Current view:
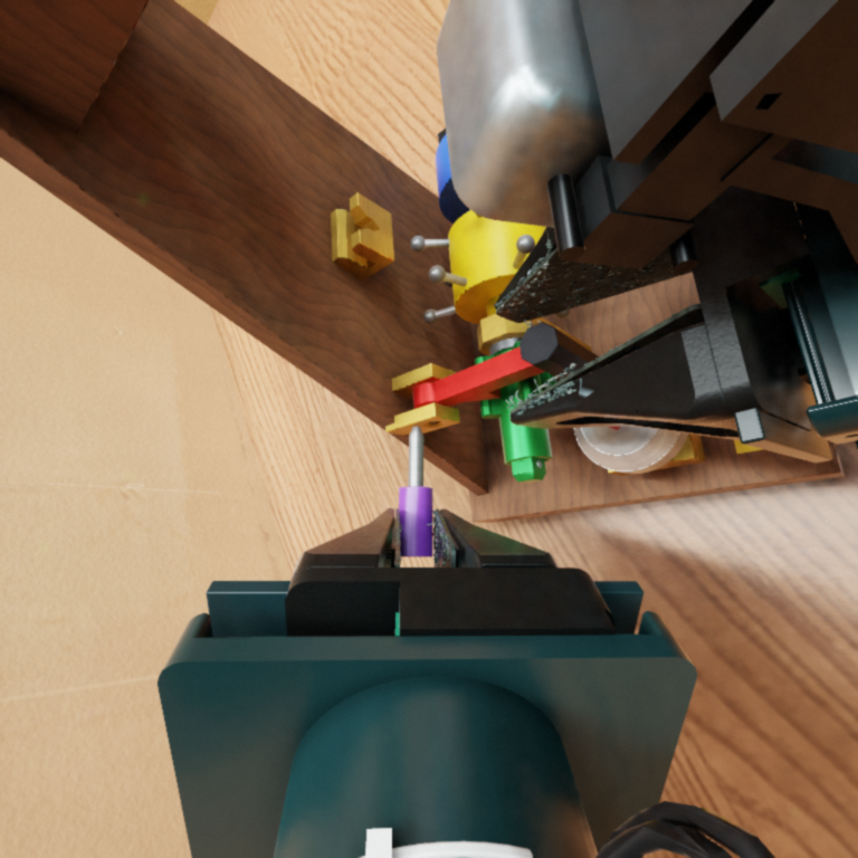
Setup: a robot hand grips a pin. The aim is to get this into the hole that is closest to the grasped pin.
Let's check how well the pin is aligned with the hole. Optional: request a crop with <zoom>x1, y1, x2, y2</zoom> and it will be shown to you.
<zoom>350, 400, 470, 520</zoom>
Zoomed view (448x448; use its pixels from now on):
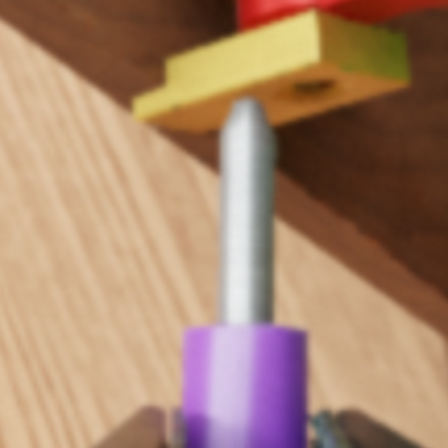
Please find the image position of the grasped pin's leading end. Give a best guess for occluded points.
(248, 100)
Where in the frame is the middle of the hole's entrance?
(310, 91)
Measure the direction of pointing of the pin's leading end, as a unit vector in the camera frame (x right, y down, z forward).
[0.00, -0.97, 0.24]
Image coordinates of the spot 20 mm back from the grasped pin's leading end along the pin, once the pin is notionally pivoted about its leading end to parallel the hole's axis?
(262, 283)
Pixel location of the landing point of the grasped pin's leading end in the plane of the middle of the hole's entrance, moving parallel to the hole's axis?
(247, 88)
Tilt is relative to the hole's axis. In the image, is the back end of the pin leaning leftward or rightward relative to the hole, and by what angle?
Leftward, 5°
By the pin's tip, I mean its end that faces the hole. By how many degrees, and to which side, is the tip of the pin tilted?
5° to the right
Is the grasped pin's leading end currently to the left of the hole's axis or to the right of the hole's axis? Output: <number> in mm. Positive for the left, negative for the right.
6.9
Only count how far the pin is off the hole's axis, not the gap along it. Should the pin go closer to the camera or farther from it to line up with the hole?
Farther
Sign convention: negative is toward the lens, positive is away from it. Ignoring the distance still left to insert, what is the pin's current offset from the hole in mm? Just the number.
-3.5
